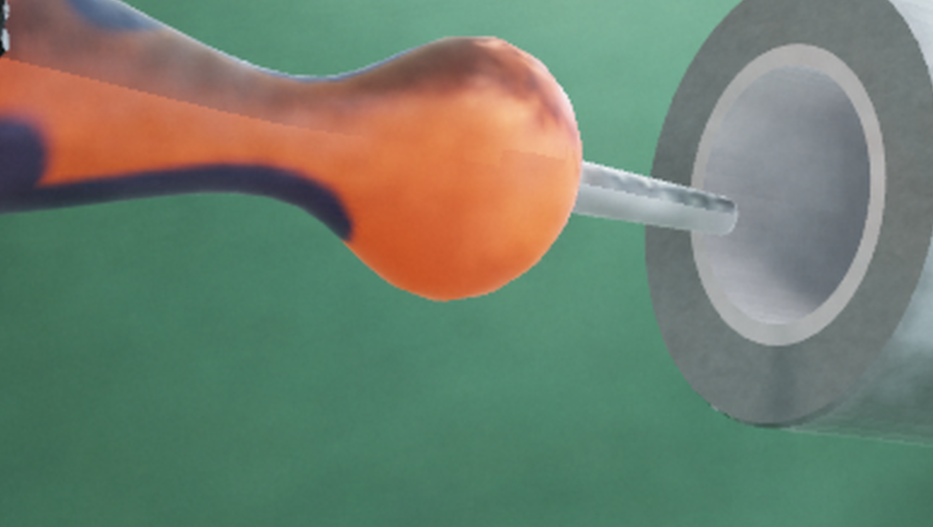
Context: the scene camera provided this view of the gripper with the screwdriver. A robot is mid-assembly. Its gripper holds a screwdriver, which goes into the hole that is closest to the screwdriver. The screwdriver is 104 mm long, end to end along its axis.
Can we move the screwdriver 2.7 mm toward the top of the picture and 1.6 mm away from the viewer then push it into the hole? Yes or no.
Yes. It's already straight, so go ahead.

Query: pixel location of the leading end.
[729, 217]

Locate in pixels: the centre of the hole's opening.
[783, 192]

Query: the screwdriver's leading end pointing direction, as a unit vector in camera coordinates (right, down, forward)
[0.76, 0.19, 0.63]

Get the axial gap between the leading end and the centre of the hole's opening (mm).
6.1

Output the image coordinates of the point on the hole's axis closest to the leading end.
[723, 181]

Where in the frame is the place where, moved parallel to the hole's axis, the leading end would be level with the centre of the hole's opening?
[789, 227]
